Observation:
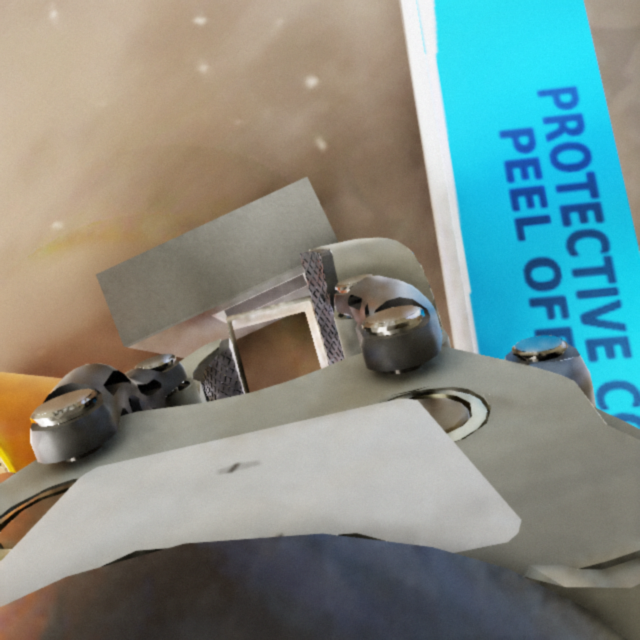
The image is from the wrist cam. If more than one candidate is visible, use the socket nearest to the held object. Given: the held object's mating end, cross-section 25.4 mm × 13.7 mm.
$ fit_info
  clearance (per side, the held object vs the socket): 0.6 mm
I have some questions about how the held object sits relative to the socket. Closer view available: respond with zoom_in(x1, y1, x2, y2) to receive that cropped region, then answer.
zoom_in(150, 230, 350, 430)
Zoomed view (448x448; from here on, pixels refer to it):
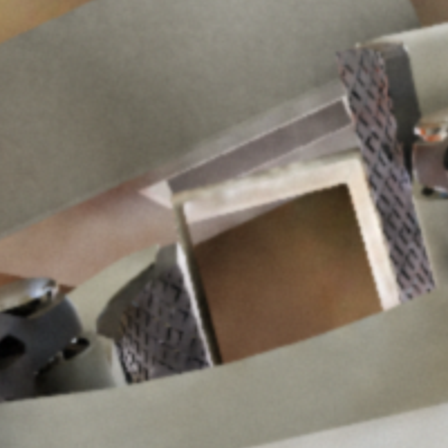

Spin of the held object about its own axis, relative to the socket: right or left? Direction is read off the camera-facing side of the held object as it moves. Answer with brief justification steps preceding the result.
Across its leading end, its midline runs from [171, 206] to [359, 157]
Matched to the socket, that would run from [174, 209] to [359, 153]
So it's rolled about 12° right
Answer: Right

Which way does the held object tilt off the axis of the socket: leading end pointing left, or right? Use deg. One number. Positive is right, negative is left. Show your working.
Leading end at [266, 181]
20 mm back along its center line: [308, 330]
If it were straight, that would be at [329, 322]
The difference has a component of 22.2 px left
At about 7.92 px/mm, that's 22.2 / 7.92 = 2.8 mm
Its rear end leans asin(2.8 / 20) = 8° that way, so its leading end points right
Answer: 8

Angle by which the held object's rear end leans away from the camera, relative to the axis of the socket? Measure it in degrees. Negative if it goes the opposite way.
0

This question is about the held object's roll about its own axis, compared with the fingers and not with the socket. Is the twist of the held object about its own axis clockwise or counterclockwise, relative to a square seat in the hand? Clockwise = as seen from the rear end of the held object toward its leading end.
Clockwise

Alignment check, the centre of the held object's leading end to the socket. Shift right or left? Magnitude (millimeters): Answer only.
0.0 mm

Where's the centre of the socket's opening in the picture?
[255, 154]

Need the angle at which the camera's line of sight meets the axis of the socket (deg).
76°

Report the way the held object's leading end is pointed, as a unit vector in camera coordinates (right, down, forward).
[-0.28, -0.94, 0.17]

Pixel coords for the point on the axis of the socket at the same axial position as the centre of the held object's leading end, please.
[267, 181]

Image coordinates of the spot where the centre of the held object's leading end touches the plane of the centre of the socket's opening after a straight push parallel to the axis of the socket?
[254, 154]
